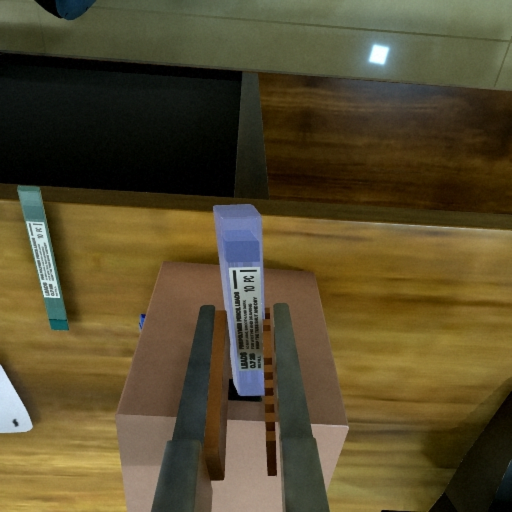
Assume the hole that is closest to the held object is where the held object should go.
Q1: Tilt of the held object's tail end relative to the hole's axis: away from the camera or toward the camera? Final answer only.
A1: Toward

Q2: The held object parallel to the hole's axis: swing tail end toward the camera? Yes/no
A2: No

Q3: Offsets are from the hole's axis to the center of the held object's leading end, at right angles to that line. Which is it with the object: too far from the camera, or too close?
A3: Too close to the camera, 3 mm.

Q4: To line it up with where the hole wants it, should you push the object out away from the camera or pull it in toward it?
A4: Push out

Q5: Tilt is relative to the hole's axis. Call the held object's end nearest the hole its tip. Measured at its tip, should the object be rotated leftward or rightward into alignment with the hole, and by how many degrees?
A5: Leftward, 6.9°

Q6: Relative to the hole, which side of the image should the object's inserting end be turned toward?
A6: Left
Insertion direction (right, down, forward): [-0.10, 0.84, 0.54]
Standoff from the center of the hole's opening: 0.4 cm
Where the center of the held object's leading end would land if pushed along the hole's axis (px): (248, 397)
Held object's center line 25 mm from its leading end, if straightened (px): (258, 330)
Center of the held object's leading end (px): (250, 388)
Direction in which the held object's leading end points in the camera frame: [0.03, 0.76, 0.65]
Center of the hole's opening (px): (239, 389)
